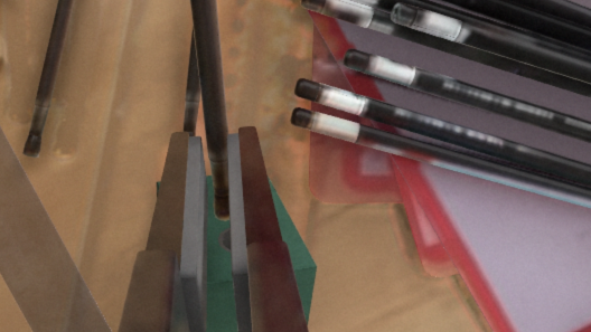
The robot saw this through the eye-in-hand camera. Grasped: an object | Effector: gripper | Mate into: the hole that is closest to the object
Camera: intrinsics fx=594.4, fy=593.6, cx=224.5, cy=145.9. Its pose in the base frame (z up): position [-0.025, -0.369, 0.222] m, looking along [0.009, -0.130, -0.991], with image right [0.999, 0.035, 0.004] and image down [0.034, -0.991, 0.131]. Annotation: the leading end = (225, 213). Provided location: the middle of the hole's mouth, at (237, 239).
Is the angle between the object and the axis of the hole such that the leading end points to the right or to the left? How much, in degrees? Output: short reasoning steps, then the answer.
Leading end at (225, 213)
50 mm back along its center line: (207, 42)
If it were straight, that would be at (232, 39)
The difference has a component of 24.7 px to the left
At about 4.47 px/mm, that's 24.7 / 4.47 = 5.5 mm
Its tail end leans asin(5.5 / 50) = 6° that way, so its leading end points to the right
Final answer: right, 6°
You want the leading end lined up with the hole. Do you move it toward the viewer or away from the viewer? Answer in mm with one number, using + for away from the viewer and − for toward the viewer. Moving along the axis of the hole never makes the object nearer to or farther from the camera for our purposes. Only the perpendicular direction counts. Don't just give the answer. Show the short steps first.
Leading end at (225, 213), hole at (237, 239)
Gap along the axis ≈ 11.9 mm
Pushed straight in, it lands at (223, 246)
Its miss has a component of 7.7 px toward the viewer
Scale that way ≈ 2.38 px/mm
Offset = 7.7 / 2.38 = 3.2 mm
Final answer: 3.2
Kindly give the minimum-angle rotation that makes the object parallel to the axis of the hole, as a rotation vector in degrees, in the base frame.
[-1, 3, -6]
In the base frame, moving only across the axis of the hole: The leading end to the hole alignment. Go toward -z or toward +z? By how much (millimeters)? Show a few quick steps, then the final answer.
Move to the right ≈ 3.8 mm, along [1.00, -0.01, 0.03]
Move away from the viewer ≈ 3.2 mm, along [0.03, 0.42, -0.91]
z: 3.8 × 0.03 + 3.2 × -0.91 = -2.8 mm
Final answer: -z, 2.8 mm
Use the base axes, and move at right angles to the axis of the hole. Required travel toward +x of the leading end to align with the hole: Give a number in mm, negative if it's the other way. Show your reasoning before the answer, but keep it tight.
Move to the right ≈ 3.8 mm, along [1.00, -0.01, 0.03]
Move away from the viewer ≈ 3.2 mm, along [0.03, 0.42, -0.91]
x: 3.8 × 1.0 + 3.2 × 0.03 = 3.9 mm
Final answer: 3.9
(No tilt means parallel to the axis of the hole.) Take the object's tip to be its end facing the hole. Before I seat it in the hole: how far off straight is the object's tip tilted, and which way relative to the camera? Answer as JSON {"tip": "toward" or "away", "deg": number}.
{"tip": "away", "deg": 2}
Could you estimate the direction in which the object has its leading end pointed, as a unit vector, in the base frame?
[0.11, -0.89, -0.44]
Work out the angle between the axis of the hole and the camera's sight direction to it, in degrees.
49°
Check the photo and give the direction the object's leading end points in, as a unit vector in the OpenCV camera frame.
[0.08, 0.83, 0.55]
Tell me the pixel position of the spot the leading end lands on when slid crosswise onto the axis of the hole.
(239, 206)
